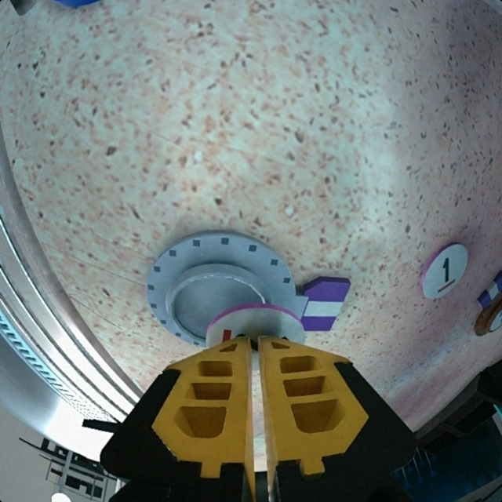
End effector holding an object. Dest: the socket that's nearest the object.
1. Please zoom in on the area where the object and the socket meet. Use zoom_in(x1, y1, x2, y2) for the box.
zoom_in(140, 160, 400, 420)
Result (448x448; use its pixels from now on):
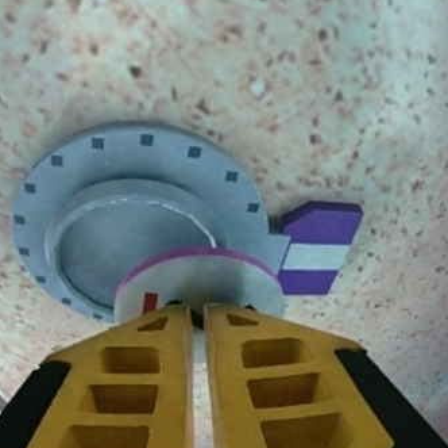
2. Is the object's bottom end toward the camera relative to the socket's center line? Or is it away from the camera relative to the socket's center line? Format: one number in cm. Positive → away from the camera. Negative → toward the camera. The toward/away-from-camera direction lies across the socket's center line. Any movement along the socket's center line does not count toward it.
0.08
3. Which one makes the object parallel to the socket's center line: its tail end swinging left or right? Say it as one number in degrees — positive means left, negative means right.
-0.8
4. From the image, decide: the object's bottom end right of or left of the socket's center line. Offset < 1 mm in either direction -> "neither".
right
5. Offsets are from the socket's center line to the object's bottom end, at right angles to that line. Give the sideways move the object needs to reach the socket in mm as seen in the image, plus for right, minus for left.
-15.5 mm
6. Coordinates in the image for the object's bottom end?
[199, 307]
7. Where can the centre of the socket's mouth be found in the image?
[136, 267]
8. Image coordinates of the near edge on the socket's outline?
[132, 200]
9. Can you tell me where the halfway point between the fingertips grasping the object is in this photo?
[195, 321]
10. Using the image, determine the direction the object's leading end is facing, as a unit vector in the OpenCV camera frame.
[-0.04, -0.49, 0.87]
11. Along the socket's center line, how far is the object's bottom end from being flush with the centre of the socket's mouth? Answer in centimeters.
1.31 cm
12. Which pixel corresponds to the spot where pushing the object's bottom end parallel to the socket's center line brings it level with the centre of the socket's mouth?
[196, 269]
